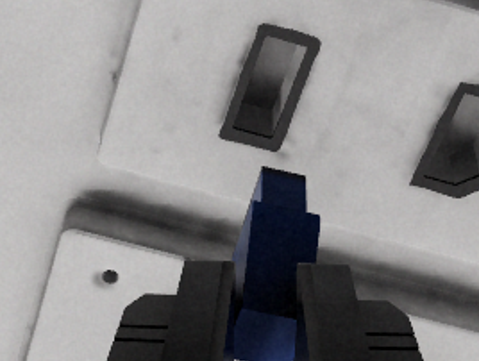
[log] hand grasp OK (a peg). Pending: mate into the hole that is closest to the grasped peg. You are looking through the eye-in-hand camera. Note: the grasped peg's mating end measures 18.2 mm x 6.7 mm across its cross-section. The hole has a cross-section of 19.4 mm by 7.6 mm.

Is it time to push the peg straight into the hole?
No. Swing the peg's tail end 3° closer to the camera, pivoting on its leading end. Turn it 3° clockwise, as seen from its tail end. Move the peg 3.0 mm closer to the camera. Then guide it straight in.
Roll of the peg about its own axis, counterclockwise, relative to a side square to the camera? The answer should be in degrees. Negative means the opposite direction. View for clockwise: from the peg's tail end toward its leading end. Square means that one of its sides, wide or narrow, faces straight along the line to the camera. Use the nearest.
-14
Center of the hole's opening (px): (269, 88)
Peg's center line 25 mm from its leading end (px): (265, 335)
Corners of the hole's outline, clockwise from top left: (265, 34), (308, 47), (272, 139), (231, 128)
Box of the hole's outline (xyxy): [231, 34, 308, 139]
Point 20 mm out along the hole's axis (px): (268, 153)
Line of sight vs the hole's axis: 30°
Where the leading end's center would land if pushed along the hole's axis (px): (268, 103)
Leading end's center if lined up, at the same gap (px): (268, 201)
